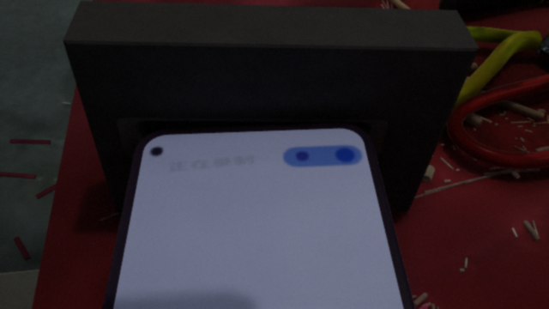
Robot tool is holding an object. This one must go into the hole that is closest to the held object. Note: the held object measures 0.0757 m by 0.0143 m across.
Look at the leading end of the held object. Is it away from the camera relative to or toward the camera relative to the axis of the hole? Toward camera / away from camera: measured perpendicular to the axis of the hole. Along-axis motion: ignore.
toward
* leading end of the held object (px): (254, 138)
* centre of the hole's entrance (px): (254, 139)
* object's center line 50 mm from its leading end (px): (257, 271)
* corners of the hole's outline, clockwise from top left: (134, 120), (372, 122), (362, 156), (142, 156)
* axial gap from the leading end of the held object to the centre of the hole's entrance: 1.4 mm
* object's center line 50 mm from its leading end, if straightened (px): (258, 270)
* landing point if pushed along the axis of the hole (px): (254, 135)
